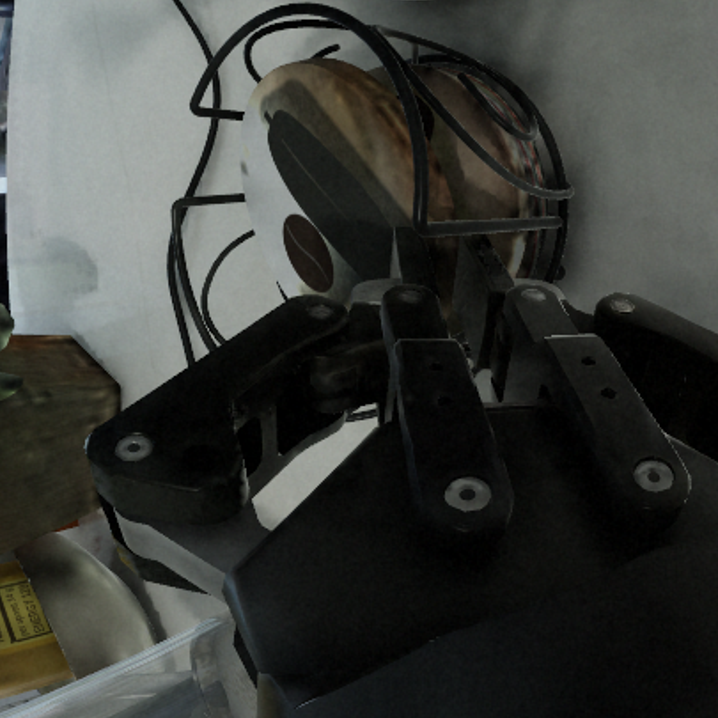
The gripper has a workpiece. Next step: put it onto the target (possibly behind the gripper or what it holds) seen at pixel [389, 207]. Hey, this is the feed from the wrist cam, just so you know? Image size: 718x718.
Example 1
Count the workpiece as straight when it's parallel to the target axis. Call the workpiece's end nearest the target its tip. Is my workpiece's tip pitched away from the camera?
No.

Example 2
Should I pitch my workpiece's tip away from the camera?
Yes.

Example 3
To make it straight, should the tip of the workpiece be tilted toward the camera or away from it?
The tip should be tilted 10° away from the camera.

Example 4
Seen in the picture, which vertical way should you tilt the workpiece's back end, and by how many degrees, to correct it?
Up, 15°

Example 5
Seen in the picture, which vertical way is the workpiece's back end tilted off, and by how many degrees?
Down, 15°

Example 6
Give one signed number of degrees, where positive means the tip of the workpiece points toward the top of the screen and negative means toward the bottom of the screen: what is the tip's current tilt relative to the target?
15
